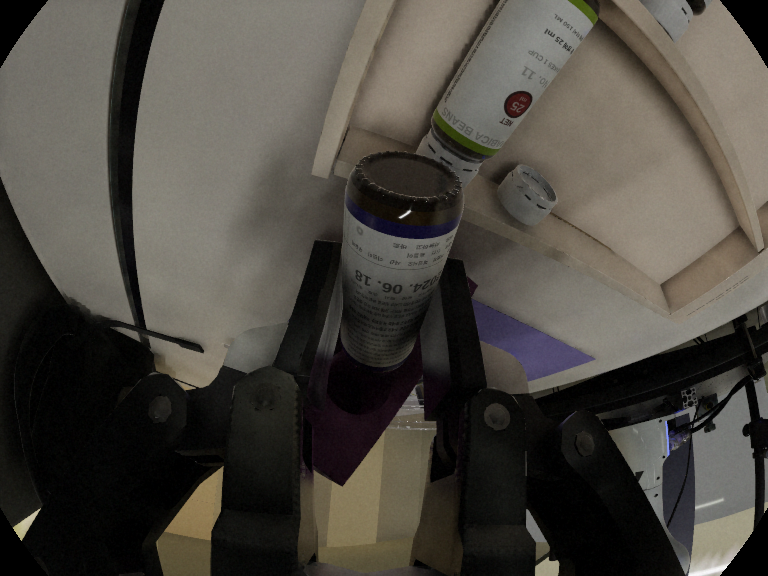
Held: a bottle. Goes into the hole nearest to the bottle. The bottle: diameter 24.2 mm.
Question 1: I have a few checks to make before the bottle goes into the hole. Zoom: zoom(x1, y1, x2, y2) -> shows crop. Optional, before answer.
zoom(270, 70, 640, 440)
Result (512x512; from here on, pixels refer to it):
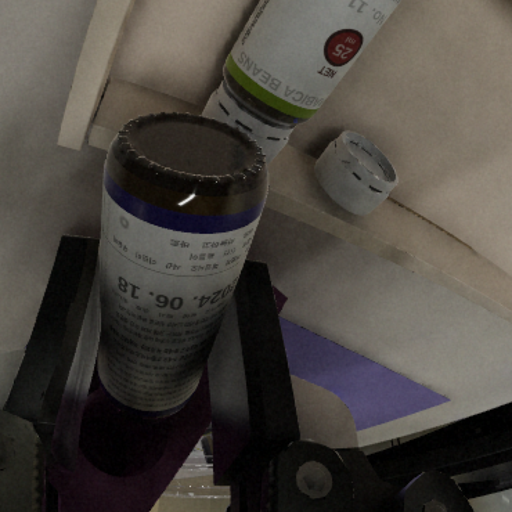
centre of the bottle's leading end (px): (144, 393)
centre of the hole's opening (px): (122, 429)
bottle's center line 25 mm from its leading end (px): (155, 336)
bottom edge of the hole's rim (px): (121, 477)
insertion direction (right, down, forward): [-0.34, 0.48, 0.81]
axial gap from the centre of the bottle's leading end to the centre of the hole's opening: 0.0045 m
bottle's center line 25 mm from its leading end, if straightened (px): (181, 357)
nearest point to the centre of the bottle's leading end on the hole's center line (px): (127, 425)
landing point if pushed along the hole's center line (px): (138, 397)

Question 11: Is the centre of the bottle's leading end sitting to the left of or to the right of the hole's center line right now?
right

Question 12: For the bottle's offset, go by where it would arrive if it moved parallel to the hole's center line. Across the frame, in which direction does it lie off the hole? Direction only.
right

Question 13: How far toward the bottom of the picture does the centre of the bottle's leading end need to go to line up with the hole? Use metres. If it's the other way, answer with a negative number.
0.0092

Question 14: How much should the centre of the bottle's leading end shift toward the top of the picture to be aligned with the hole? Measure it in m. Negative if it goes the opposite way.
-0.0092

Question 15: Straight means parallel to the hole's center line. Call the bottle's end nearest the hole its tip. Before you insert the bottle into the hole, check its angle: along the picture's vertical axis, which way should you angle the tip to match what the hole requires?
Up

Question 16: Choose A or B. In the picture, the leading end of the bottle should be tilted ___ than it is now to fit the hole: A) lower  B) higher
B

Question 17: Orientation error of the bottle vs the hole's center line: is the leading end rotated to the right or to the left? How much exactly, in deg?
right, 13°

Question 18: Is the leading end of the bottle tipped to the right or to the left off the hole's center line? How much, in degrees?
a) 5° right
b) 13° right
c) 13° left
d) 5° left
b
